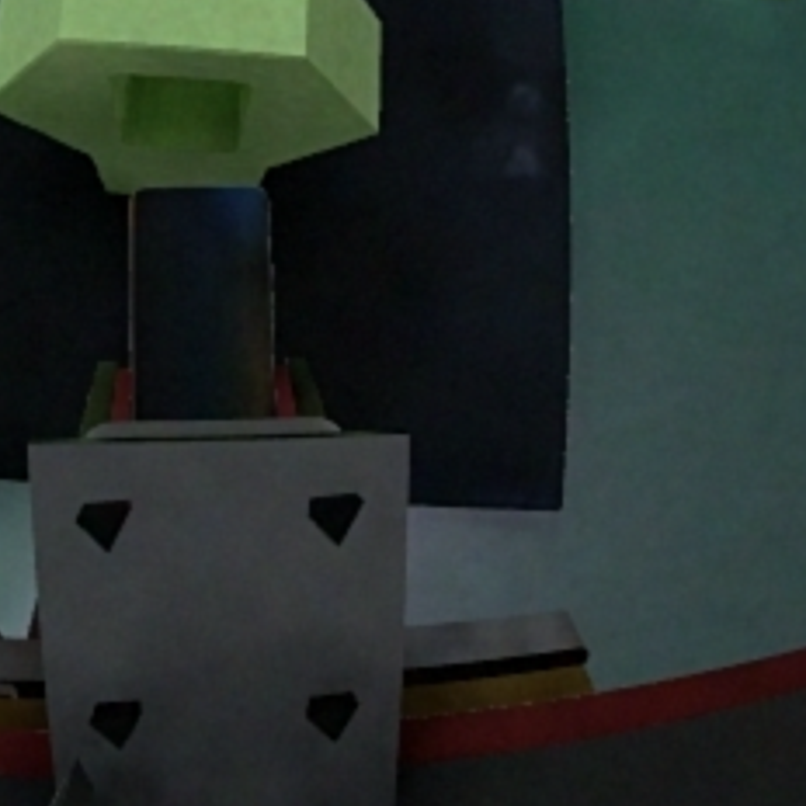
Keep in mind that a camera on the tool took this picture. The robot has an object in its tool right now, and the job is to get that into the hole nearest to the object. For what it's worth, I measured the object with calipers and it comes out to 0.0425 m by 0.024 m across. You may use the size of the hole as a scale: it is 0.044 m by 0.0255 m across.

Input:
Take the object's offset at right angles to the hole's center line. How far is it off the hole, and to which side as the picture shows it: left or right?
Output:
4.9 mm to the right
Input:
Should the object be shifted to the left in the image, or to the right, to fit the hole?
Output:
It should be shifted to the left.
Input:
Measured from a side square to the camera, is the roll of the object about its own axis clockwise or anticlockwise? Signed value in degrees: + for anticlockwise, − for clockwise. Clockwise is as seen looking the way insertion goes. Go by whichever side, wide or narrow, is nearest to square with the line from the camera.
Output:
-1
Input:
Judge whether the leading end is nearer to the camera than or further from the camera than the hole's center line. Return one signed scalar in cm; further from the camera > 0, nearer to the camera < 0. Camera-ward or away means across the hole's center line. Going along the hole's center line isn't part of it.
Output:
0.02
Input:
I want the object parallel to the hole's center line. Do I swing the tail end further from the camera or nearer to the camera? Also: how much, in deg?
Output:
0°
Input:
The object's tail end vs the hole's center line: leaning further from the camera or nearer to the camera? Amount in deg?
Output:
0°
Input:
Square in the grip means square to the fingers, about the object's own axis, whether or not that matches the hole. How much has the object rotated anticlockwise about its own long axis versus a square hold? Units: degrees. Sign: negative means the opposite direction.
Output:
0
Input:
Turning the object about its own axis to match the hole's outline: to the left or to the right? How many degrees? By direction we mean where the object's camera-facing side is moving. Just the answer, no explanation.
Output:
Right, 1°
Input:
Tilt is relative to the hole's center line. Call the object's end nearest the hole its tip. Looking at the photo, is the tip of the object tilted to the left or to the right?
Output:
To the left.
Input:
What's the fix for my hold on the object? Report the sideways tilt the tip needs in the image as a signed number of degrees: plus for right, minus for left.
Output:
5°
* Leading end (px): [197, 208]
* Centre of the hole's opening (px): [179, 117]
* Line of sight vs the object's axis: 77°
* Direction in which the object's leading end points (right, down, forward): [-0.02, -0.99, 0.12]
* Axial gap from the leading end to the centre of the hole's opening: 1.81 cm
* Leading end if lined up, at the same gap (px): [172, 206]
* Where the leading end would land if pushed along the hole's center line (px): [204, 119]
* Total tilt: 5°
